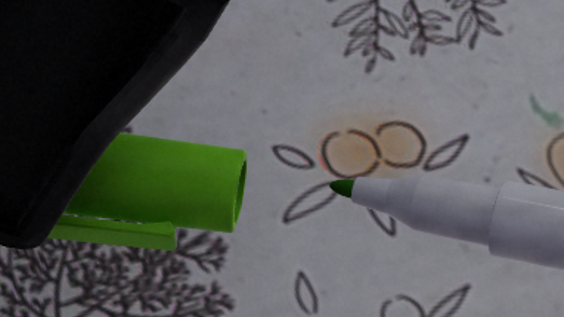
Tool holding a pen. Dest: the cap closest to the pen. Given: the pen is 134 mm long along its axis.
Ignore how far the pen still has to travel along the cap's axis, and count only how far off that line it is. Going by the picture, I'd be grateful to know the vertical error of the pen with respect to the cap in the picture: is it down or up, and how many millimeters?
Up, 2 mm

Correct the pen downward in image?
Yes

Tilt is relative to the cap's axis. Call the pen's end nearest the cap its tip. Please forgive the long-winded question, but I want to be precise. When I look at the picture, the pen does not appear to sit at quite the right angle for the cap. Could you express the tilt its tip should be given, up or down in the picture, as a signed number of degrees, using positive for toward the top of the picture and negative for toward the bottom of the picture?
-4°

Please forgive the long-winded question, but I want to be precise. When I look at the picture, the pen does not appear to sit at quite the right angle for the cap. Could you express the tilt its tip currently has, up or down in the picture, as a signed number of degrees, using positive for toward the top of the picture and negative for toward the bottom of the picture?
+4°

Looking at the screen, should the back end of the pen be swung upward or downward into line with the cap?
upward

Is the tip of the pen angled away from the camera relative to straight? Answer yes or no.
yes
